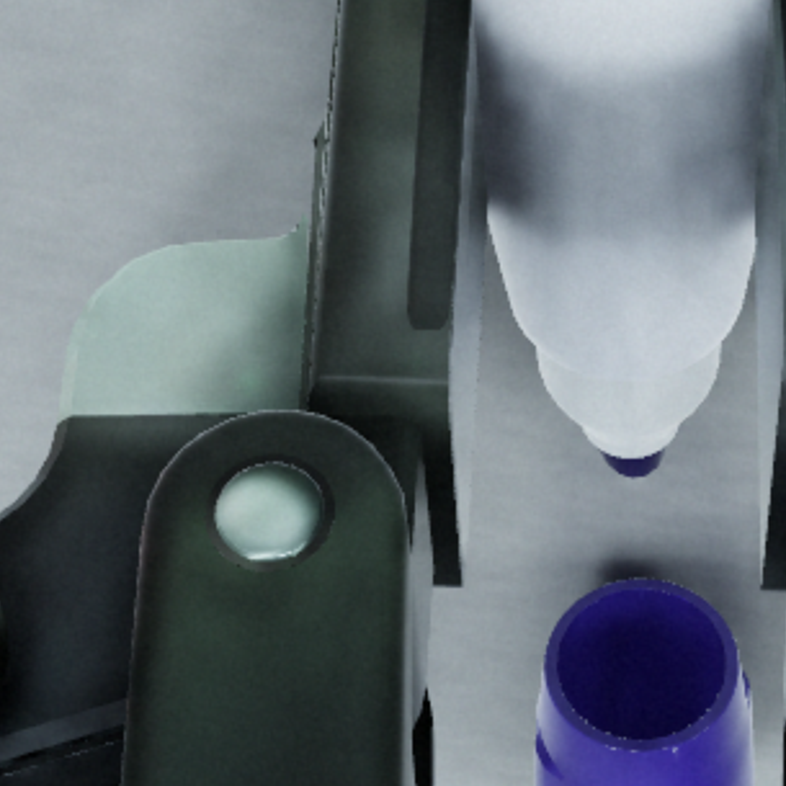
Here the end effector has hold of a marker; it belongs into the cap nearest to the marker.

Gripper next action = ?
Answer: Swing the marker's rear end 4.3° farther from the camera, pivoting on its leading end. Shift the marker 3 mm closer to the camera. Then slide it straight in.
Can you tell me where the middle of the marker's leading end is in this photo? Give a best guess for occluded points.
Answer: (637, 461)
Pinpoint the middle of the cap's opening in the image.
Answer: (641, 662)
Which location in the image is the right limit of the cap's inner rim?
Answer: (725, 660)
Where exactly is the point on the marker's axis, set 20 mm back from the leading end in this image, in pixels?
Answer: (633, 307)
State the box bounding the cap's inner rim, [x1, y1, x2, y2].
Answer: [557, 589, 724, 738]
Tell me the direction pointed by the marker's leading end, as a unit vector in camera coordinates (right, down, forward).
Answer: [0.03, 0.62, 0.79]
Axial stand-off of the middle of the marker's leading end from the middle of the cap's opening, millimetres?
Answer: 22 mm
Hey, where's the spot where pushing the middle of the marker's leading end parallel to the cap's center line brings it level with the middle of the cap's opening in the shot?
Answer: (642, 624)
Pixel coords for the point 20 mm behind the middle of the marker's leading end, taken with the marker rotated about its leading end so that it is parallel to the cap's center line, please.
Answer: (632, 287)
